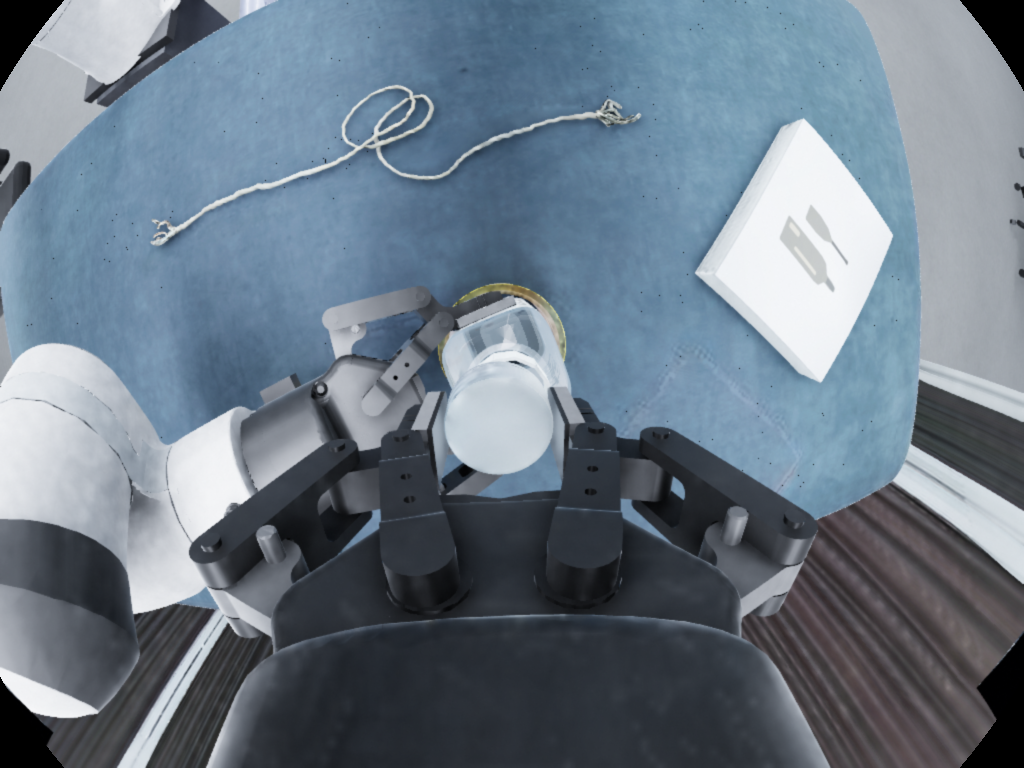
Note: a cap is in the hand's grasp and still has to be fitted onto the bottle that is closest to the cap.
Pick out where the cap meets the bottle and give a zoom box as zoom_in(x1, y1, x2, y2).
zoom_in(360, 320, 550, 510)
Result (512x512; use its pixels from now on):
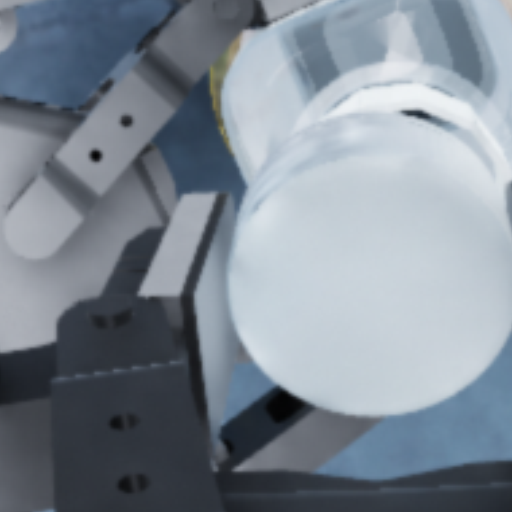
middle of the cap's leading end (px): (372, 241)
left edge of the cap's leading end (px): (237, 248)
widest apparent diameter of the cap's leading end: 271 px
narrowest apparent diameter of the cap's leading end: 249 px
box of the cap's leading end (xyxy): [237, 111, 508, 360]
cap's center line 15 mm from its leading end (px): (373, 284)
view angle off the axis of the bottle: 17°
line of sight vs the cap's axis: 23°
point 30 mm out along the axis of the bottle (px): (409, 281)
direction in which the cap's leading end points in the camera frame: [-0.04, -0.33, 0.94]
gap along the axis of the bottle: 3.1 mm
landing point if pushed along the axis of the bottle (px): (372, 235)
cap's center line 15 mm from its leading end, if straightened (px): (373, 276)
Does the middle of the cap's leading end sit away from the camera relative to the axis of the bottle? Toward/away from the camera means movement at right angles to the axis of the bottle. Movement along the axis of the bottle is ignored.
yes
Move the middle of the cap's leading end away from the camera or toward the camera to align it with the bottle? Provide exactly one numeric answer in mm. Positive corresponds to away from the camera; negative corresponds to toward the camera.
-3.3
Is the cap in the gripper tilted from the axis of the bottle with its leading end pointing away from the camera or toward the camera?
toward
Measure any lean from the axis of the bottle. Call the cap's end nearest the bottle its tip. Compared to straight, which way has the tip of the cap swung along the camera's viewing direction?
Toward the camera
